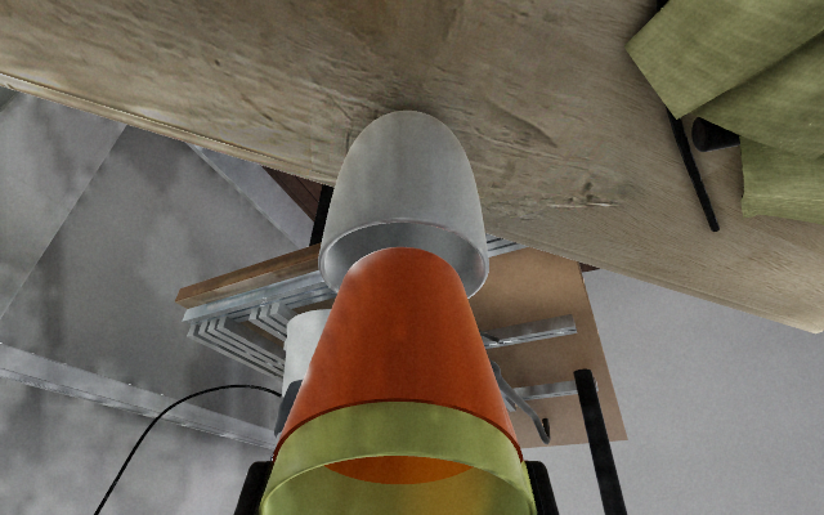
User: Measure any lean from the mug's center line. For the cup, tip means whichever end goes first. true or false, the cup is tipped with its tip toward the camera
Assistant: false
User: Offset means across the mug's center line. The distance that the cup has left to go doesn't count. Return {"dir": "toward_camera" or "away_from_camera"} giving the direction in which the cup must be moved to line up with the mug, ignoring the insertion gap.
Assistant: {"dir": "away_from_camera"}
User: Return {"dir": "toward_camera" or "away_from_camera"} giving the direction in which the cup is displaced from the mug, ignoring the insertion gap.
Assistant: {"dir": "toward_camera"}
